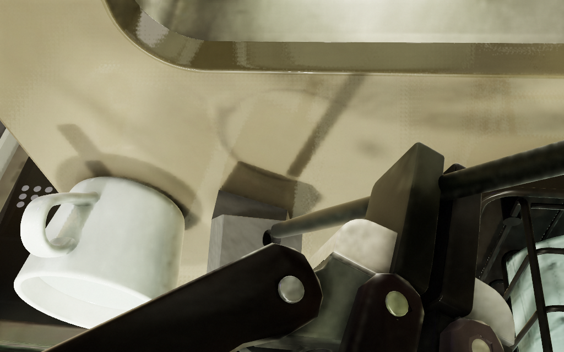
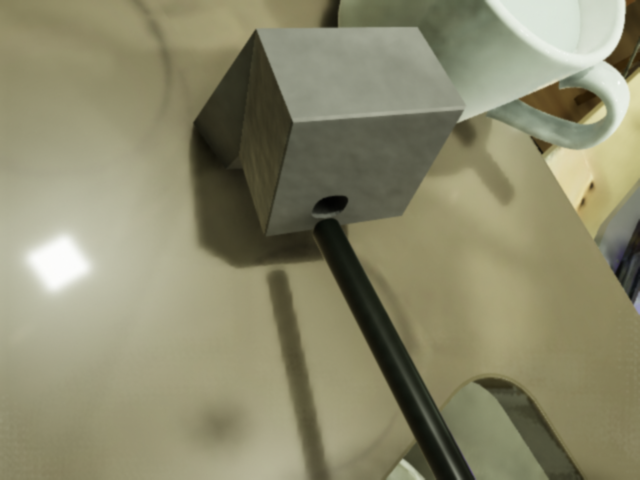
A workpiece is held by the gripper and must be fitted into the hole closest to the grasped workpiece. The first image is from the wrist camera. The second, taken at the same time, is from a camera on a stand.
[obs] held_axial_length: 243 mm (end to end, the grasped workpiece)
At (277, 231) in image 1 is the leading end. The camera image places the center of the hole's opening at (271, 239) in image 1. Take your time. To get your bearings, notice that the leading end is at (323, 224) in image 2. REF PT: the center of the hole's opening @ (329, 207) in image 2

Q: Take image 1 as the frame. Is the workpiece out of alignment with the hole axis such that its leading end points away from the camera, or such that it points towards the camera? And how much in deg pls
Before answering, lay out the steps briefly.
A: Leading end at (277, 231)
50 mm back along its center line: (301, 224)
If it were straight, that would be at (312, 223)
The difference has a component of 10.5 px towards the camera
At about 2.08 px/mm, that's 10.5 / 2.08 = 5.0 mm
Its back end leans asin(5.0 / 50) = 6° that way, so its leading end points away from the camera
Final answer: Away, 6 degrees
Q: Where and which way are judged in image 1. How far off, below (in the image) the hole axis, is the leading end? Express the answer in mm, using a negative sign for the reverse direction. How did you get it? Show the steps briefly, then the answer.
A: Leading end at (277, 231), hole at (271, 239)
Gap along the axis ≈ 2.7 mm
Pushed straight in, it lands at (275, 231)
Its miss has a component of 6.8 px up in the image
Scale that way ≈ 1.86 px/mm
Offset = 6.8 / 1.86 = 3.7 mm
Final answer: -3.7
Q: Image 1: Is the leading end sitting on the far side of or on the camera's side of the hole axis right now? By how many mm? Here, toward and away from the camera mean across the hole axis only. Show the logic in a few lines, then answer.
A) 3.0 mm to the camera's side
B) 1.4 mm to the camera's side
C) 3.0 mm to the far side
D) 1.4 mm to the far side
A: Image 1: leading end at (277, 231), hole at (271, 239)
Image 2: leading end at (323, 224), hole at (329, 207)
Let g be the gap along the axis, d the offset away from image 1's camera, and s the offset downward in image 1
s ≈ -3.7 mm
In image 1 it looks 3.6 mm out along the axis: 0.31 g + 0.95 d + 0.02 s = 3.6
In image 2 it looks 3.9 mm out along the axis: 0.86 g - 0.09 d - 0.51 s = 3.9
Solving: g = 2.7 mm, d = 3.0 mm
Final answer: C
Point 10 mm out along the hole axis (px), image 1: (277, 238)
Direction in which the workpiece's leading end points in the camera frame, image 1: [-0.23, 0.16, 0.96]
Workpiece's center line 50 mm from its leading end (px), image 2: (407, 386)
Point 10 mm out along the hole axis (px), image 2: (341, 236)
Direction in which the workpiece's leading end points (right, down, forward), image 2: [-0.40, -0.80, 0.45]
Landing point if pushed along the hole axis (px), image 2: (320, 216)
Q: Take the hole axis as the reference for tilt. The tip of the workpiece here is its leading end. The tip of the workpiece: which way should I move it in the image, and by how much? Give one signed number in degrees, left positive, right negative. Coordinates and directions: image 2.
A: -6°
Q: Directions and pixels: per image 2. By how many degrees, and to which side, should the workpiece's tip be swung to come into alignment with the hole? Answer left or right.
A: 6 degrees, right
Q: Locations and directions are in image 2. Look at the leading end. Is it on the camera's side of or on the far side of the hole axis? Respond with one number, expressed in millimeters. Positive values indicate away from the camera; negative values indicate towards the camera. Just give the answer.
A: 3.2
